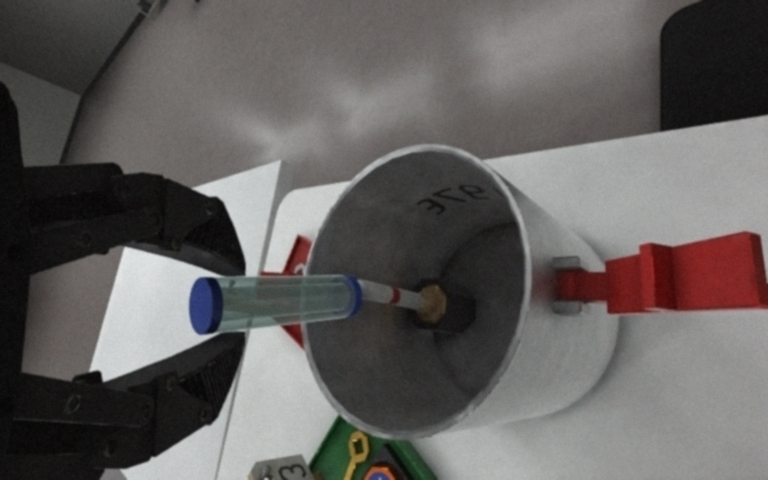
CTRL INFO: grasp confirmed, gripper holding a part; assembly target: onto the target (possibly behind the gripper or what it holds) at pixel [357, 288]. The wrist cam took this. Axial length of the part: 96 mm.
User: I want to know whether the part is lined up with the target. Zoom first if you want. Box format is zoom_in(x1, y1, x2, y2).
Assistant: zoom_in(290, 250, 390, 350)
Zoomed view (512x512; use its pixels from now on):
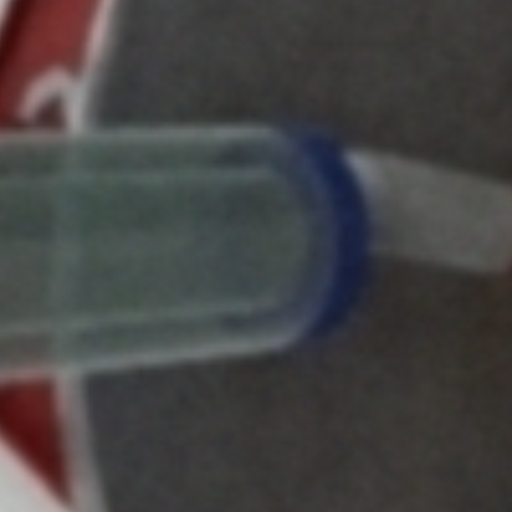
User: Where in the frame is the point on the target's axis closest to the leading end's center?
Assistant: [310, 187]
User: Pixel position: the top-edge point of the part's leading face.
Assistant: [305, 128]
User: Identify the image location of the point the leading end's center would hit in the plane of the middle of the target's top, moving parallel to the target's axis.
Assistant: [334, 243]
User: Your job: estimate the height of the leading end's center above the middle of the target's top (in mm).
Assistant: 6.8 mm
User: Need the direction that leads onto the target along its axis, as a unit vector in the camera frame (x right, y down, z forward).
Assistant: [0.67, 0.24, 0.71]
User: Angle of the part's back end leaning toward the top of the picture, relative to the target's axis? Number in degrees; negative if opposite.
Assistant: -10.9
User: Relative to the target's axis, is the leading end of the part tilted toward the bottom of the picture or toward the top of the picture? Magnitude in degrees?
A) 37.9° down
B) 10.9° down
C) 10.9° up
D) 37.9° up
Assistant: C
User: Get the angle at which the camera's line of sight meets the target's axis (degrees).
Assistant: 46.8°
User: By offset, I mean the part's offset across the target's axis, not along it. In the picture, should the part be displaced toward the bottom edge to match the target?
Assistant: No
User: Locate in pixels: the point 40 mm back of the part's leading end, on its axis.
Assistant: [37, 253]
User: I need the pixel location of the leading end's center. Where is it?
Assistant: [297, 235]
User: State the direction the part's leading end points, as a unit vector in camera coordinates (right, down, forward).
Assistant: [0.68, 0.06, 0.73]
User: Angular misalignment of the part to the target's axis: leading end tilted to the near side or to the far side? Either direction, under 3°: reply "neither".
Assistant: neither
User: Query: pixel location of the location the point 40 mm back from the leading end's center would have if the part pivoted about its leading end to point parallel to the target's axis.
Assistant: [44, 186]
